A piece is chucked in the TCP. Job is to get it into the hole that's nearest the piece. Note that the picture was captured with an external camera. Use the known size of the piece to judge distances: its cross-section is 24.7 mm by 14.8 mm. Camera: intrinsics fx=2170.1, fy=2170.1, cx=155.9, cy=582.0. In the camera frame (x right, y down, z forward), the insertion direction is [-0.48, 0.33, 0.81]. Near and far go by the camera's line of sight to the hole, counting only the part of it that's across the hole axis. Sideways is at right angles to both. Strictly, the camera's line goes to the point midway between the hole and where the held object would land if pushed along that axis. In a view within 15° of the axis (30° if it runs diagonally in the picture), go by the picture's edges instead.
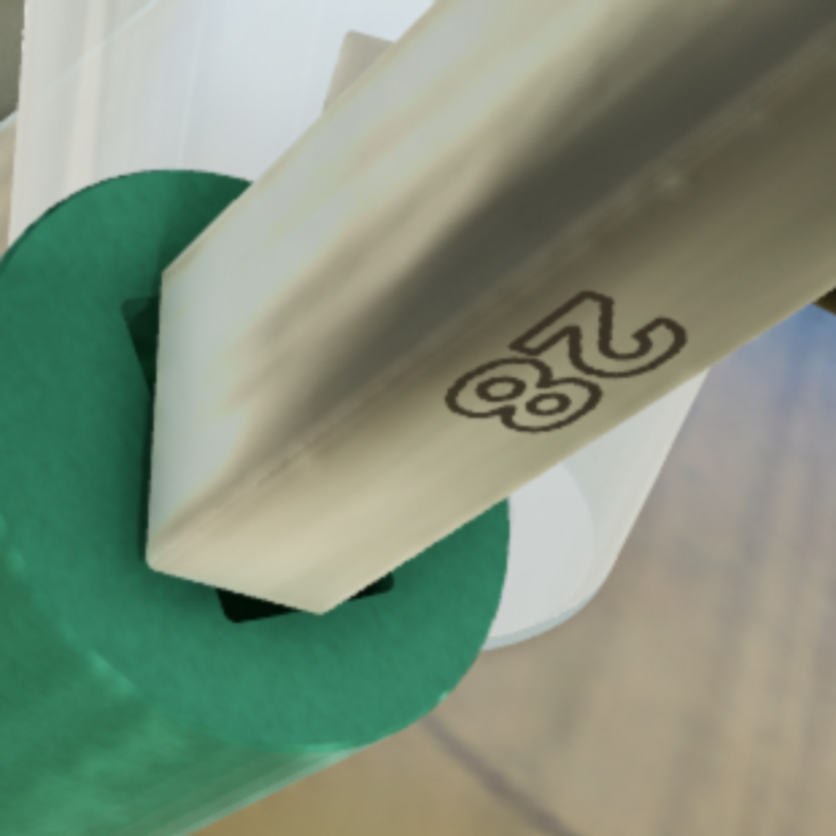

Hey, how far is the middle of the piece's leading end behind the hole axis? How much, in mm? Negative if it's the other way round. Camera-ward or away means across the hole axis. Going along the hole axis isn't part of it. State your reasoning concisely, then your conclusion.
Leading end at (239, 442), hole at (259, 446)
Gap along the axis ≈ 1.4 mm
Pushed straight in, it lands at (229, 450)
Its miss has a component of 25.5 px toward the viewer
Scale that way ≈ 10.51 px/mm
Offset = 25.5 / 10.51 = 2.4 mm
Answer: -2.4
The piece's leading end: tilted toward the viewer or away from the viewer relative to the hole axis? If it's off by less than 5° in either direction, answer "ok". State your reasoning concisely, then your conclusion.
If it were straight, the piece would be seen about 39° from end-on
It's seen about 40° from end-on
Its back end leans 40 - 39 = 1° away from the viewer, so its leading end points toward the viewer
Answer: ok
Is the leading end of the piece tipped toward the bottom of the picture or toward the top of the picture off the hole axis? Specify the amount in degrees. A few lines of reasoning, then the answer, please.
Leading end at (239, 442)
50 mm back along its center line: (699, 71)
If it were straight, that would be at (708, 84)
The difference has a component of 16.2 px toward the top of the picture
At about 18.53 px/mm, that's 16.2 / 18.53 = 0.9 mm
Its back end leans asin(0.9 / 50) = 1° that way, so its leading end points toward the bottom of the picture
Answer: 1° down
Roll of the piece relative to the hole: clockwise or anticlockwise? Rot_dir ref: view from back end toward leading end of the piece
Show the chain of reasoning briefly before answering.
Across its leading end, its midline runs from (149, 415) to (326, 468)
Matched to the hole, that would run from (155, 455) to (319, 430)
So it's rolled about 24° clockwise
Answer: Clockwise
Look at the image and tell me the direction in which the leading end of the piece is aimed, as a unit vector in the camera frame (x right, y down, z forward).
[-0.46, 0.35, 0.81]
